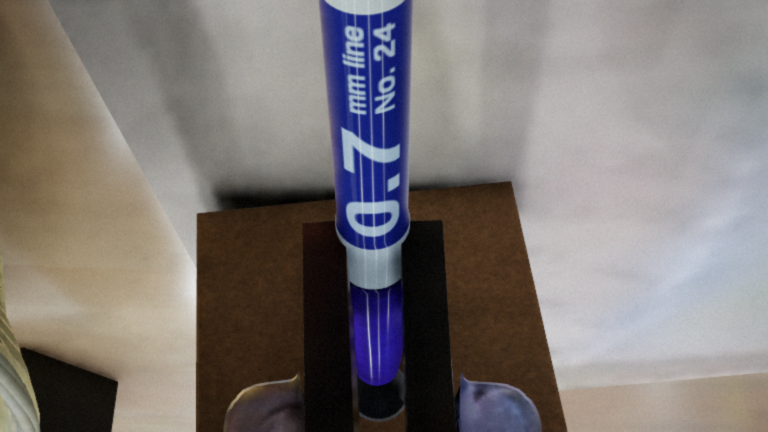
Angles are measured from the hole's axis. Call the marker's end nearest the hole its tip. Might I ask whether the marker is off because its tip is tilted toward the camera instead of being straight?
Yes
